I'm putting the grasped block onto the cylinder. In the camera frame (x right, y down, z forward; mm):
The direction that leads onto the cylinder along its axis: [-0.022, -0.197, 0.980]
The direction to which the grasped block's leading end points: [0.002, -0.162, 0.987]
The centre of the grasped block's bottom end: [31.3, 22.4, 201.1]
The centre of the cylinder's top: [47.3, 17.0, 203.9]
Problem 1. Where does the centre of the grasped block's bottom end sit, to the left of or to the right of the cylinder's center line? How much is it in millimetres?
left, 16.1 mm

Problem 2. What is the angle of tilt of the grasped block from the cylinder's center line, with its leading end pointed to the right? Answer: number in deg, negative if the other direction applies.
+1

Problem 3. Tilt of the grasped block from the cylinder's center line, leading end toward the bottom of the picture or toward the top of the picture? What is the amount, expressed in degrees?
down, 2°

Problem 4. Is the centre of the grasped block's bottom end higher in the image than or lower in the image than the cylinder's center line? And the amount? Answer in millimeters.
lower, 4.8 mm
